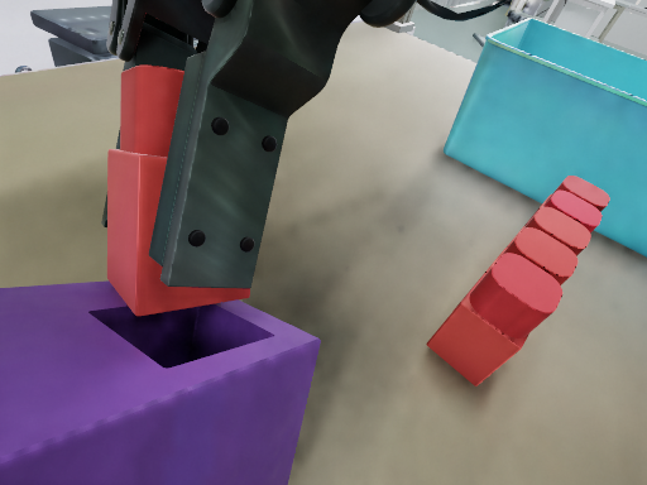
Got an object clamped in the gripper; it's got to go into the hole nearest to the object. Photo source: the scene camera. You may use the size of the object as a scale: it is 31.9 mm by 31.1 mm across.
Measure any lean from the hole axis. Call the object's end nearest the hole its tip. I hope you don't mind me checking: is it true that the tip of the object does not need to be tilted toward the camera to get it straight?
No
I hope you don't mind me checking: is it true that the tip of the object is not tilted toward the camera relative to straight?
Yes
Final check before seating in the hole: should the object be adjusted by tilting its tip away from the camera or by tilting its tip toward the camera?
It should be adjusted by tilting its tip 2.9° toward the camera.
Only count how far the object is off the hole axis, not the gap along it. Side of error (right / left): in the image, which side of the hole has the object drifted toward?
Left
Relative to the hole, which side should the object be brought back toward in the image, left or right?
Right
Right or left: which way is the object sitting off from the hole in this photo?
left
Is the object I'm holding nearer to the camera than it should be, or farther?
It's farther than it should be.
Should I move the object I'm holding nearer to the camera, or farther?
I should move it nearer.
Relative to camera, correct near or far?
Near
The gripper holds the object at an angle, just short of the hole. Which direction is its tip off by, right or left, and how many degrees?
Right, 6.6 degrees
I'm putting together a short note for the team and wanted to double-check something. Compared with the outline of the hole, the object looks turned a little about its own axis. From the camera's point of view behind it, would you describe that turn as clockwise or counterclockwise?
Clockwise
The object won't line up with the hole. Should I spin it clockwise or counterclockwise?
Spin it 14.0° counterclockwise.
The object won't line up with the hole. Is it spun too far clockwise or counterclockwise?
It's spun 14.0° too far clockwise.
